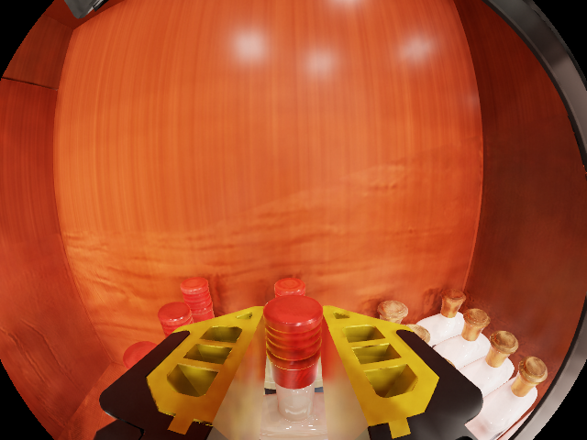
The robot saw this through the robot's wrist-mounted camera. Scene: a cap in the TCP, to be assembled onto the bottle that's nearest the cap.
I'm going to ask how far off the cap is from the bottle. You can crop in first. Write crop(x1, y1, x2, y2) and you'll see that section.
crop(230, 280, 360, 410)
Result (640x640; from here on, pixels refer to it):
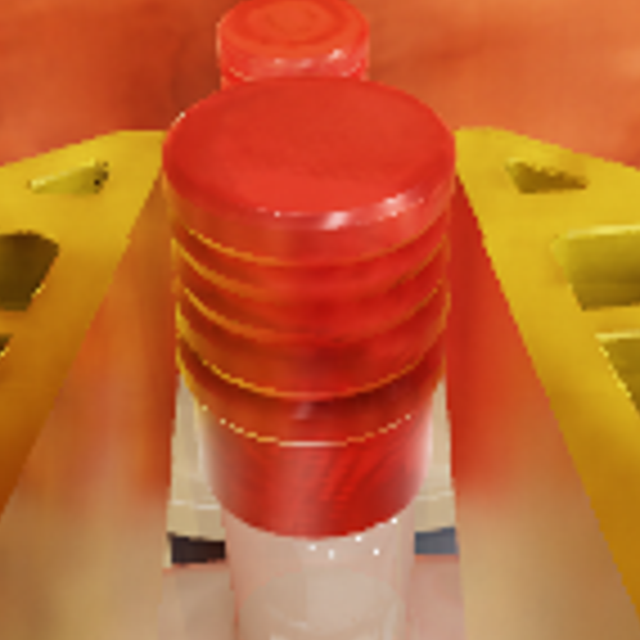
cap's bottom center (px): (315, 460)
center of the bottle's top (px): (317, 472)
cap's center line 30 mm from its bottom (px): (309, 205)
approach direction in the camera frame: [0.02, 0.97, 0.22]
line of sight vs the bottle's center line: 37°
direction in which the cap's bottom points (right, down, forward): [0.02, 0.99, 0.15]
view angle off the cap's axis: 42°
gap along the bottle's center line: 1.5 mm
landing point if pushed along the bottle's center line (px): (315, 469)
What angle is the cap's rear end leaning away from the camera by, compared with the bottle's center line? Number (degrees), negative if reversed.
4
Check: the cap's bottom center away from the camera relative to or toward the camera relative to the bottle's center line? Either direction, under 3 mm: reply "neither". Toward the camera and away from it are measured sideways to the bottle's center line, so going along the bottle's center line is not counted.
neither
